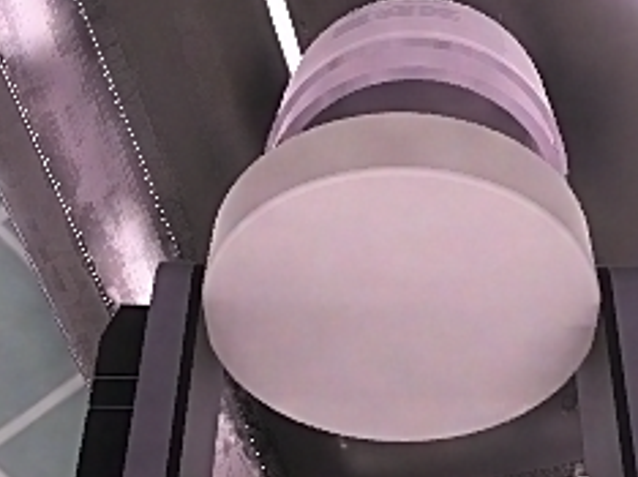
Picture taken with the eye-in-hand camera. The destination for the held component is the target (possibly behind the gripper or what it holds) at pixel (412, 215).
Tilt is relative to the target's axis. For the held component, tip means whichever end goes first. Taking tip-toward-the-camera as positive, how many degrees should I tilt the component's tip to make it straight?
-17 degrees

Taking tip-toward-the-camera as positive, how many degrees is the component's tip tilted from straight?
17 degrees

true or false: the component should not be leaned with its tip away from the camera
false

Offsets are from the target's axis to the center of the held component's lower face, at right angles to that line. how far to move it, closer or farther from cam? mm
closer, 3.6 mm

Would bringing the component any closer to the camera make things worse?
No

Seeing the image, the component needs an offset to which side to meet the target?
The right

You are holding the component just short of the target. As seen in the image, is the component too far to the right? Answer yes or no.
No
